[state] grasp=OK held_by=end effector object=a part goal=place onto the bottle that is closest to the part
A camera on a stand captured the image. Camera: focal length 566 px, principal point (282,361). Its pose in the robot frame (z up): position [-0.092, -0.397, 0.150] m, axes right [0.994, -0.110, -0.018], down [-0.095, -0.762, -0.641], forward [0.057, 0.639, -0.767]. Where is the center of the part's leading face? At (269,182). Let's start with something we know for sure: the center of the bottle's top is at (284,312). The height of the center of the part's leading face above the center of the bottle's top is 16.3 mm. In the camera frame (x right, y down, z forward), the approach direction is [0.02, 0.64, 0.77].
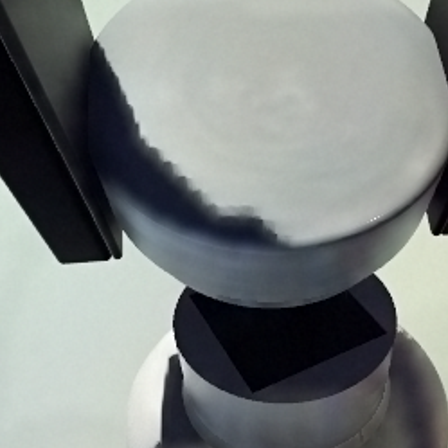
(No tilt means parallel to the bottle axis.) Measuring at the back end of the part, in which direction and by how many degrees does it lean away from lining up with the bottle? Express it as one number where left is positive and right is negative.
-2°
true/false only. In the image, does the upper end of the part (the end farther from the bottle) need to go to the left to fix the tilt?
true
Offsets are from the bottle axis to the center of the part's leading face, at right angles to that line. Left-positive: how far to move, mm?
-1.5 mm
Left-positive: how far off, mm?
1.5 mm
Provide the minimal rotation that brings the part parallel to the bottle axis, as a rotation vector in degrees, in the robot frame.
[-19, -1, 0]
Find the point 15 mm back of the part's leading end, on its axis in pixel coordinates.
(270,88)
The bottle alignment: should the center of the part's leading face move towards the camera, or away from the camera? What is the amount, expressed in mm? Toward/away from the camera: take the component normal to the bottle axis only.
Towards, 7.5 mm
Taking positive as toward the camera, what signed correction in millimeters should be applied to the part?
+7.5 mm
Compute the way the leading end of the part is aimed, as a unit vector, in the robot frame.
[-0.01, 0.32, -0.95]
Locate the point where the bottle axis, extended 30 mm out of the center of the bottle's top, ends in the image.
(280,104)
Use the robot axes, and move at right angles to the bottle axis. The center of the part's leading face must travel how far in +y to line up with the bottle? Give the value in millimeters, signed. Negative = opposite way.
-7.6
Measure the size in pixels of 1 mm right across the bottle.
7.0
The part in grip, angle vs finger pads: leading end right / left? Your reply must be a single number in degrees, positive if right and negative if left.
-1
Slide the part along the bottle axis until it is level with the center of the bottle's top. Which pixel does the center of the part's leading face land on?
(273,277)
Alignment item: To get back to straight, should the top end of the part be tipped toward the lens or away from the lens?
The top end should be tipped 19° away from the lens.
